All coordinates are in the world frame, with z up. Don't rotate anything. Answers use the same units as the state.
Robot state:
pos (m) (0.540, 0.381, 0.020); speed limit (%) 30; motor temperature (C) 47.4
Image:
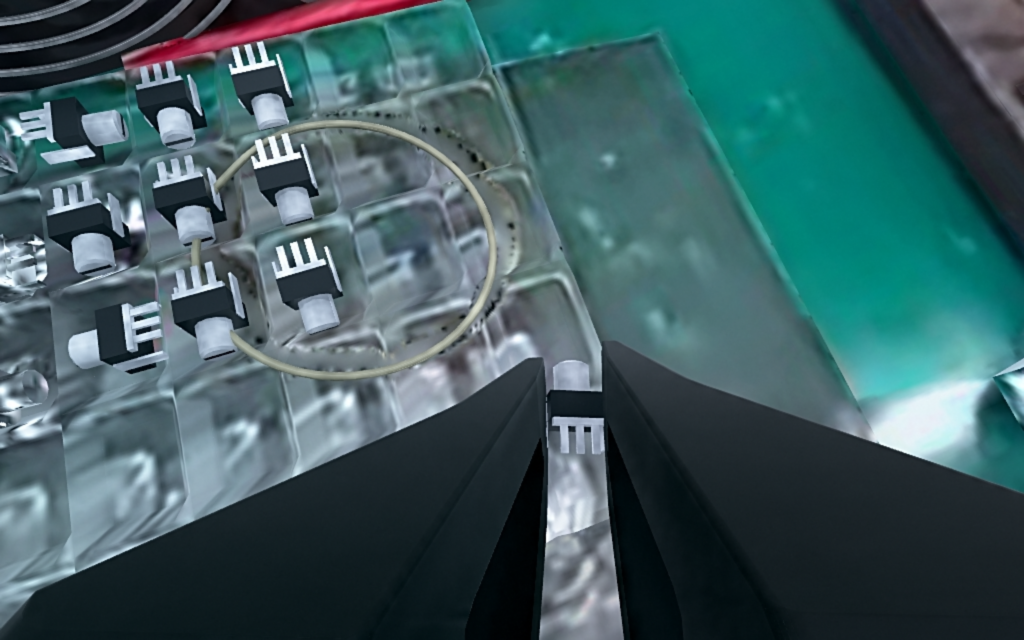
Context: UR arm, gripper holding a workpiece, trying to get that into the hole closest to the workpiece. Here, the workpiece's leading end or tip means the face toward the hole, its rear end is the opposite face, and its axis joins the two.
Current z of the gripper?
0.020
